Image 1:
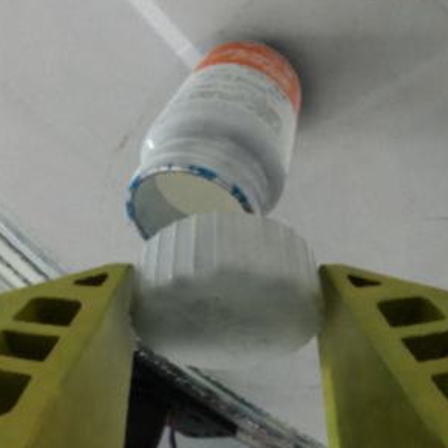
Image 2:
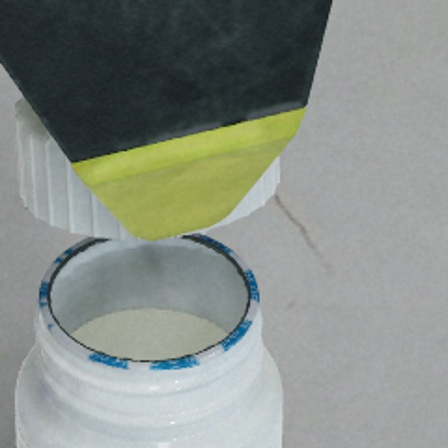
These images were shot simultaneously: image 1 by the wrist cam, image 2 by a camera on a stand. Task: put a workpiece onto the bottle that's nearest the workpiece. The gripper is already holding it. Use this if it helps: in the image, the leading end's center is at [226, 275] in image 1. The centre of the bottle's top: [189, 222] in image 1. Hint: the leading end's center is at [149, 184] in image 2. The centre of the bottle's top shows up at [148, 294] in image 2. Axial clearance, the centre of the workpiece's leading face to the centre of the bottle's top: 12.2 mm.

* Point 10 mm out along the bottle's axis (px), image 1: [177, 250]
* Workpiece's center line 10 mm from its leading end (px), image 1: [227, 310]
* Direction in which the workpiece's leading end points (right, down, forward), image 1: [0.00, -0.55, 0.84]
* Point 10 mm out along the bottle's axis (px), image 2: [148, 246]
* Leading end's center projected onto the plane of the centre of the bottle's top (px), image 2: [149, 242]
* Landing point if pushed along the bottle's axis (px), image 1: [237, 239]
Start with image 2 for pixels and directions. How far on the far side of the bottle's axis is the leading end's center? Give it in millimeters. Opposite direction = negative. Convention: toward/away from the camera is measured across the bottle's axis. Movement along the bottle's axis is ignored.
12.9
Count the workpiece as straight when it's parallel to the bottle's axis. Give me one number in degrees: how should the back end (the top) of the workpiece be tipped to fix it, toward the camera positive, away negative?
+14°
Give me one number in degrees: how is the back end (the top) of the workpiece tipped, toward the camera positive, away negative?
-14°
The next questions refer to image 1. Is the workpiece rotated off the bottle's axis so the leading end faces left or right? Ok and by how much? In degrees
14° left
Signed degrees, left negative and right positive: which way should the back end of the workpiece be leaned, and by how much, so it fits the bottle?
-14°
